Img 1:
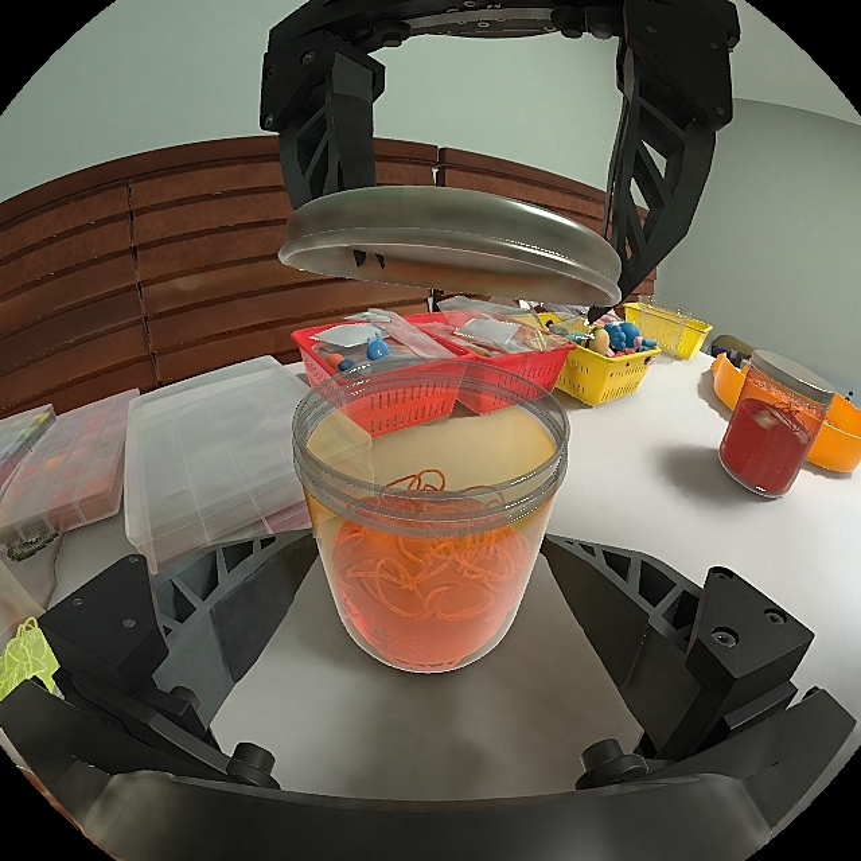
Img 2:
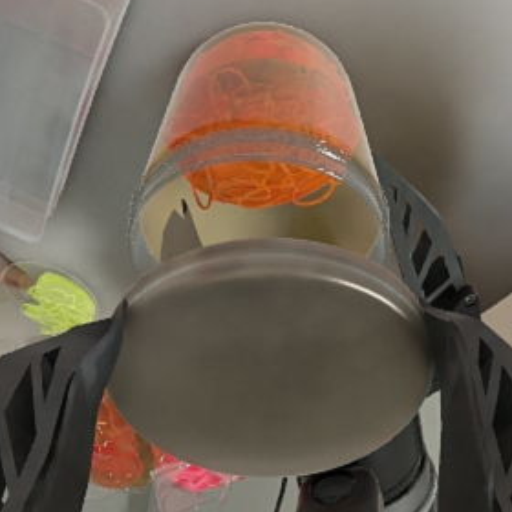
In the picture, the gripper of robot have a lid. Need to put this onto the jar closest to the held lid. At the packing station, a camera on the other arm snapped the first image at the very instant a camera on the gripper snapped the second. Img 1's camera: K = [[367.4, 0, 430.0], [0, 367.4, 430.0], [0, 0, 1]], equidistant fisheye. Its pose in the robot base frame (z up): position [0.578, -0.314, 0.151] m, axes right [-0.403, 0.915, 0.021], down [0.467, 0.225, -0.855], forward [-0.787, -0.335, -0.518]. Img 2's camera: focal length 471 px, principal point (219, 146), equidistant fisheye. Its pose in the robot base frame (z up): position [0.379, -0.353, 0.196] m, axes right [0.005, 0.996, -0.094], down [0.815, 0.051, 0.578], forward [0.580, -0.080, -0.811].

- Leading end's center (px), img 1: (449, 278)
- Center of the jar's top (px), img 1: (431, 403)
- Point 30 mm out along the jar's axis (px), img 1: (434, 301)
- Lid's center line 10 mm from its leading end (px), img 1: (454, 240)
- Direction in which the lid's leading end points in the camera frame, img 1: [-0.12, 0.95, 0.30]
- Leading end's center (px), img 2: (267, 371)
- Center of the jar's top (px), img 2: (257, 263)
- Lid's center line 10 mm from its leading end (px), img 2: (266, 401)
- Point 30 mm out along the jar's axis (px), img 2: (252, 348)
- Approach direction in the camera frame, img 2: [0.09, -0.58, 0.81]
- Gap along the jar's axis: 36.4 mm
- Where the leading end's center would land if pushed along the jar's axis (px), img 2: (271, 265)
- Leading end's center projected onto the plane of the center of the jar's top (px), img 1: (444, 407)

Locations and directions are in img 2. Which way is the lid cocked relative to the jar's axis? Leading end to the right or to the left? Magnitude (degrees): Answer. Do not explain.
0 degrees

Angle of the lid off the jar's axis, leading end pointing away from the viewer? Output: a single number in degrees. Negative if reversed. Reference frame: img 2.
15

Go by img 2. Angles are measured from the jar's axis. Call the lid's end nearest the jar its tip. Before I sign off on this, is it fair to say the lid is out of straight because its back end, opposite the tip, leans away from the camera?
No

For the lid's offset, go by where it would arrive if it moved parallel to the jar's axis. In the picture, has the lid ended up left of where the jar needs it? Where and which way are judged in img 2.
No

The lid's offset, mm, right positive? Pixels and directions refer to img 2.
4.2 mm
